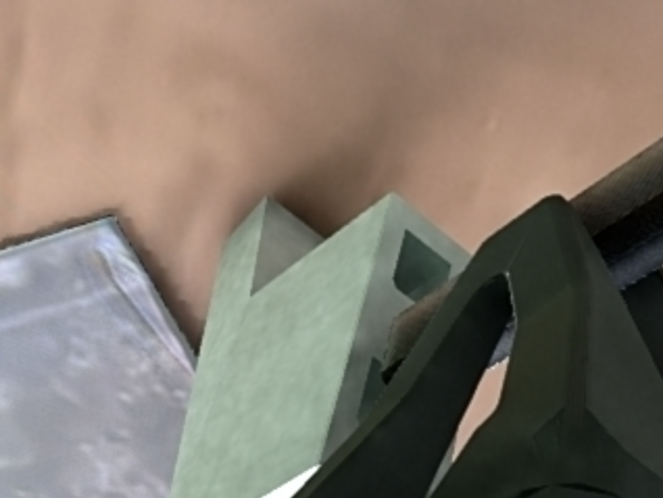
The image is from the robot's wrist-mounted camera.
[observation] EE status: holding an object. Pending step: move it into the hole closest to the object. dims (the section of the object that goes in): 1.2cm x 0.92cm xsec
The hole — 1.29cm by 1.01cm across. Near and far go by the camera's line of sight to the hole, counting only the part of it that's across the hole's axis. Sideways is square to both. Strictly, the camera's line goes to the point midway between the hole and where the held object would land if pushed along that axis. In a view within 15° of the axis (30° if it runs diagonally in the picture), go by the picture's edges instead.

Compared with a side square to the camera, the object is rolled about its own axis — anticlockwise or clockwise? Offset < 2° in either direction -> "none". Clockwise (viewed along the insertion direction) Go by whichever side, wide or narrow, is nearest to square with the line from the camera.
Anticlockwise
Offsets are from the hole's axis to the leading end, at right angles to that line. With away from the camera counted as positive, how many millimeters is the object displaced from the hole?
4.0 mm
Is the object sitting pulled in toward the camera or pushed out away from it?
Pushed out away from the camera, 4.0 mm.
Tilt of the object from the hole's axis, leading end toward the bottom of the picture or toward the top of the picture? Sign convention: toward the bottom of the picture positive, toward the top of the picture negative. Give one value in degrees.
-0.5
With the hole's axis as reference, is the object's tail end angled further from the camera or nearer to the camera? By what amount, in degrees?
Nearer, 0.8°
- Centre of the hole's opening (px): (390, 407)
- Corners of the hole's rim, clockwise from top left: (372, 355), (423, 392), (408, 460), (354, 424)
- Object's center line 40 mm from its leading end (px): (617, 237)
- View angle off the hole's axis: 49.3°
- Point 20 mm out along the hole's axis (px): (487, 349)
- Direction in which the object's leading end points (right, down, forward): [-0.70, 0.40, 0.59]
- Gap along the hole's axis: 4.0 mm
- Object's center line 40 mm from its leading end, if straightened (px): (617, 234)
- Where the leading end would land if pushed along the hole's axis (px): (391, 376)
